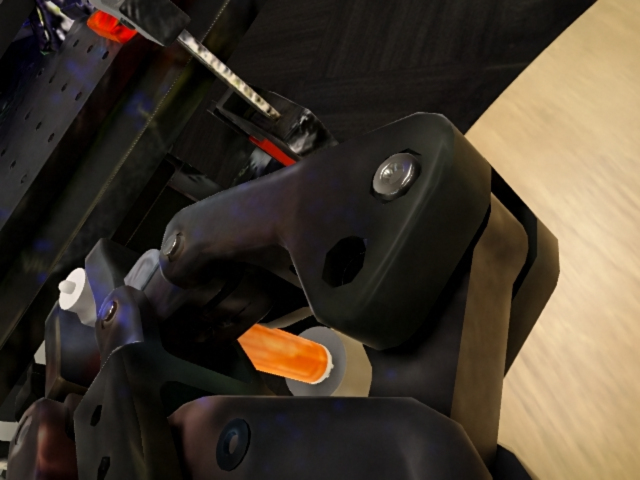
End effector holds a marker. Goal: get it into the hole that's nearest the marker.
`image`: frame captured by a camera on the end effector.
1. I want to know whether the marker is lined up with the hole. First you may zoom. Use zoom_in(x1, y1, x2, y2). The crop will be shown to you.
zoom_in(200, 290, 370, 460)
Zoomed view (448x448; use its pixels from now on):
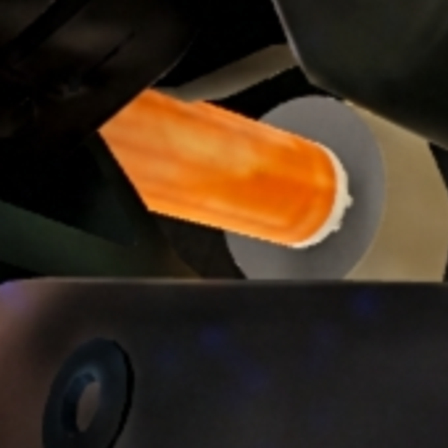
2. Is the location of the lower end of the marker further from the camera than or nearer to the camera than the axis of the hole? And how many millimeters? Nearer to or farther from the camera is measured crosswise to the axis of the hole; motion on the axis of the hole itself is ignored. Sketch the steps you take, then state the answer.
Leading end at (322,199), hole at (300,193)
Gap along the axis ≈ 1.6 mm
Pushed straight in, it lands at (327,201)
Its miss has a component of 28.1 px nearer to the camera
Scale that way ≈ 5.15 px/mm
Offset = 28.1 / 5.15 = 5.5 mm
=> 5.5 mm nearer
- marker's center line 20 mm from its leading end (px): (243,175)
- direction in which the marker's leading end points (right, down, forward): [0.58, 0.37, 0.73]
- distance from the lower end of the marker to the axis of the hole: 5.5 mm
